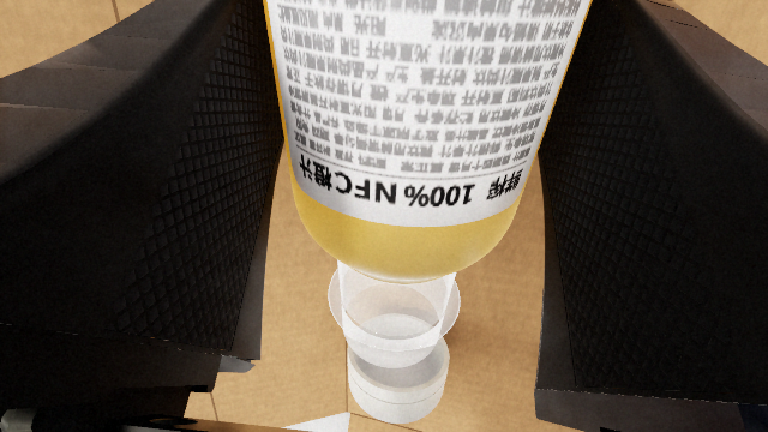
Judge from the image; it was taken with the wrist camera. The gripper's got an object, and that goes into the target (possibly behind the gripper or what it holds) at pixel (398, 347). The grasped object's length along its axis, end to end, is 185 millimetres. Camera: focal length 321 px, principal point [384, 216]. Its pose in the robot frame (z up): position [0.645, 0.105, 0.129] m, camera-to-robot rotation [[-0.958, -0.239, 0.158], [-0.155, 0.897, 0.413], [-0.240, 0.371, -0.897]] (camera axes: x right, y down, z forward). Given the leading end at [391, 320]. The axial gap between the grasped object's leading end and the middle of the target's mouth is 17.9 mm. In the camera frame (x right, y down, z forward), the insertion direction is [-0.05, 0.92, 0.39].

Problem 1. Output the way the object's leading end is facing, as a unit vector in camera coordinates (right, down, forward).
[-0.04, 0.80, 0.60]
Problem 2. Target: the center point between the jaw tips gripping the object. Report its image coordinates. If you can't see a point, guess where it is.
[418, 22]
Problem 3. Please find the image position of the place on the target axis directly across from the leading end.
[401, 310]
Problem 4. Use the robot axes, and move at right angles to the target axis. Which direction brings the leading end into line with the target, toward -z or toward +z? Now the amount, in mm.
-z, 6.3 mm
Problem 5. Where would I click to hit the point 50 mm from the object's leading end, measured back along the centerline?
[402, 204]
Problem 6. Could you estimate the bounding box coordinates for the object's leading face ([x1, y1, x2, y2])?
[342, 283, 439, 368]
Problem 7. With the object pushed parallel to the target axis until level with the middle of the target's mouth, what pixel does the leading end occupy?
[388, 358]
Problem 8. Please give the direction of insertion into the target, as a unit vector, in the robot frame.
[-0.11, 0.99, 0.00]
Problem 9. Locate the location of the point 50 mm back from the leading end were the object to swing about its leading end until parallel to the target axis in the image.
[401, 185]
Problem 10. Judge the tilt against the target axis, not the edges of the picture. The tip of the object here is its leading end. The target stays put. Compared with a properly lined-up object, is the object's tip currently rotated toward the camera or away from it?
The tip is rotated 14° away from the camera.
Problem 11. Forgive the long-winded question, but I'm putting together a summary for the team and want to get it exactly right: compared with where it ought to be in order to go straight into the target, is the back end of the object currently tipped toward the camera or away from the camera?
Toward
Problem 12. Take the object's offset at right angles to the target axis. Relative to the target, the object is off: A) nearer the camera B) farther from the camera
A
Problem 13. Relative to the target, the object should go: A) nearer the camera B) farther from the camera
B
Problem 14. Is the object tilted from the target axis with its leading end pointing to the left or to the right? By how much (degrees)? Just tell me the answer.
left, 1°
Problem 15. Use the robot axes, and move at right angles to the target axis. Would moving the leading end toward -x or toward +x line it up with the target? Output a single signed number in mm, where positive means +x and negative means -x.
-2.5
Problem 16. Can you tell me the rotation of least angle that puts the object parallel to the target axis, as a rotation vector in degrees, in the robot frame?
[13, 1, 3]
